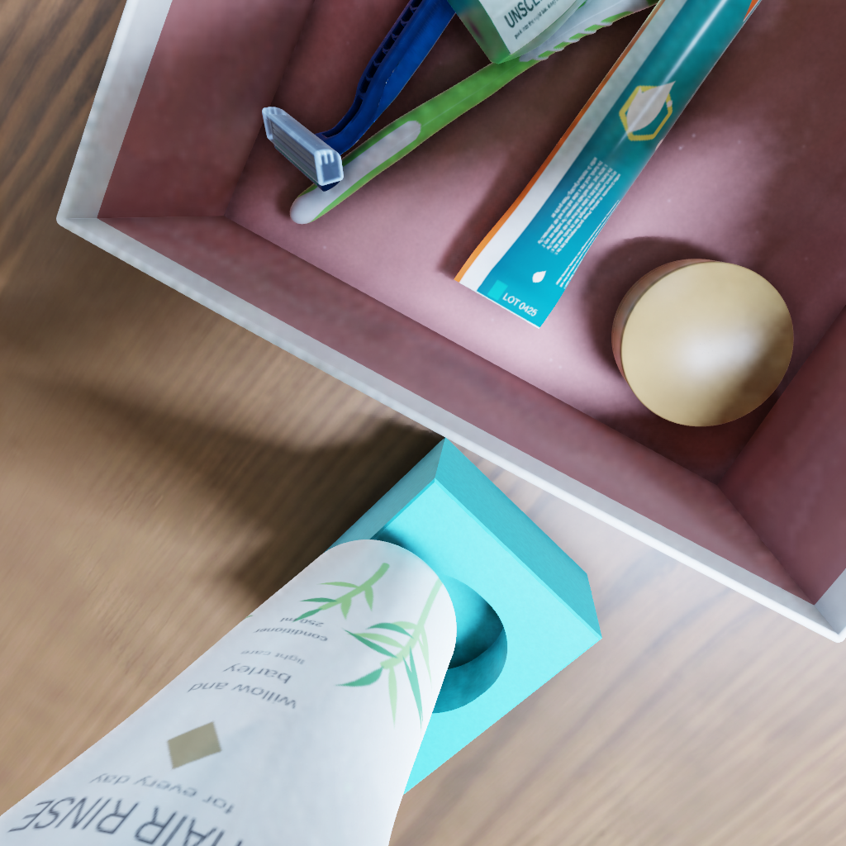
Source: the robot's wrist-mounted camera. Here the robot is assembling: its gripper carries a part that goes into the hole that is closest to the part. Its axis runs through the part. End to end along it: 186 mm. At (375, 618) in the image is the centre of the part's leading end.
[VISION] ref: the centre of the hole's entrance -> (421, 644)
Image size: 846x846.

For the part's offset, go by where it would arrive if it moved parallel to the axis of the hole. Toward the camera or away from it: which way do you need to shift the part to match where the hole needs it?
Away

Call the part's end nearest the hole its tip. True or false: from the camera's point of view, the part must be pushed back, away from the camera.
True

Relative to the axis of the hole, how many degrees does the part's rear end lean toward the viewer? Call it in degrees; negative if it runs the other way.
5

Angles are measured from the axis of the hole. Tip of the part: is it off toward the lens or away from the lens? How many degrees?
Away from the lens, 5°

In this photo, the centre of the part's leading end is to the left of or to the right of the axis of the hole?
left

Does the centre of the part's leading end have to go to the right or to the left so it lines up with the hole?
right

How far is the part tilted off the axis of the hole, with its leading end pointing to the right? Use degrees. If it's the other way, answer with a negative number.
10
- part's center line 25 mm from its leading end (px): (345, 657)
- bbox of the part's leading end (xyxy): [298, 538, 457, 696]
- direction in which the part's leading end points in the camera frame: [0.25, -0.15, 0.96]
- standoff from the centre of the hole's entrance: 9 mm
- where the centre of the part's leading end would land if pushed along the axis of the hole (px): (380, 602)
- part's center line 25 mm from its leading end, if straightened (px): (360, 669)
